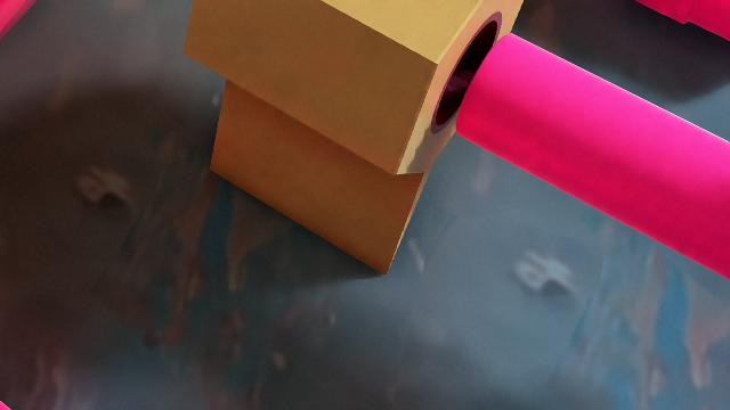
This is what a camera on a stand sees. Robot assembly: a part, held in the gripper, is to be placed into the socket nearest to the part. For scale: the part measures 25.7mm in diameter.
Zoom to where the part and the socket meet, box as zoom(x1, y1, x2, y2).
zoom(360, 0, 730, 370)
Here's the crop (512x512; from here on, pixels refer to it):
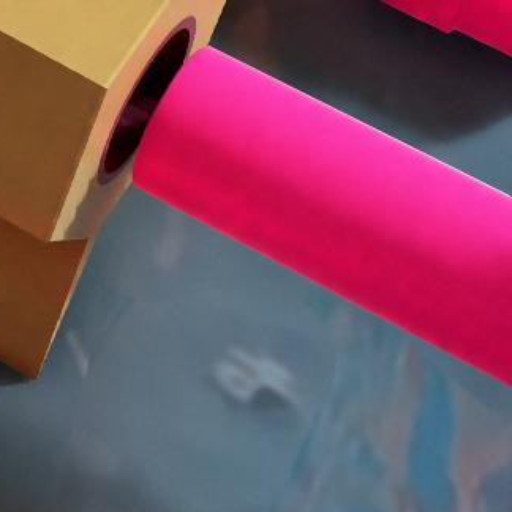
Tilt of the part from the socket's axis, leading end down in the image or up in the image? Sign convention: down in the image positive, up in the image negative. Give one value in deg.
1
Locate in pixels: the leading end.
[171, 116]
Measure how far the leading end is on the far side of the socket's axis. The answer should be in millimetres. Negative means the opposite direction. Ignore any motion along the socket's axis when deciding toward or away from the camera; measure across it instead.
1
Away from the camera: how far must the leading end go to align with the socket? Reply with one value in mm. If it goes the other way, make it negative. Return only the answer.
-1
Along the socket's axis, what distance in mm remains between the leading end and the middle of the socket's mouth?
4 mm
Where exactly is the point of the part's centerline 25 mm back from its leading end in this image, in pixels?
[307, 186]
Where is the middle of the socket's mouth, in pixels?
[147, 101]
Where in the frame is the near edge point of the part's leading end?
[155, 107]
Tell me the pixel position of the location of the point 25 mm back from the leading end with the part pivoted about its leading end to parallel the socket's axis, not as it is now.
[305, 189]
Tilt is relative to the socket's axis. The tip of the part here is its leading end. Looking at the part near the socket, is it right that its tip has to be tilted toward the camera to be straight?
Yes
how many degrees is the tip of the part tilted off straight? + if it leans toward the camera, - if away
-2°
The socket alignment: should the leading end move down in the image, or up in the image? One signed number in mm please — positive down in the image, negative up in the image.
0
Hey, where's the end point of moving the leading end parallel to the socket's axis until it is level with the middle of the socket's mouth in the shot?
[147, 103]
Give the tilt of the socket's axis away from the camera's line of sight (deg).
78
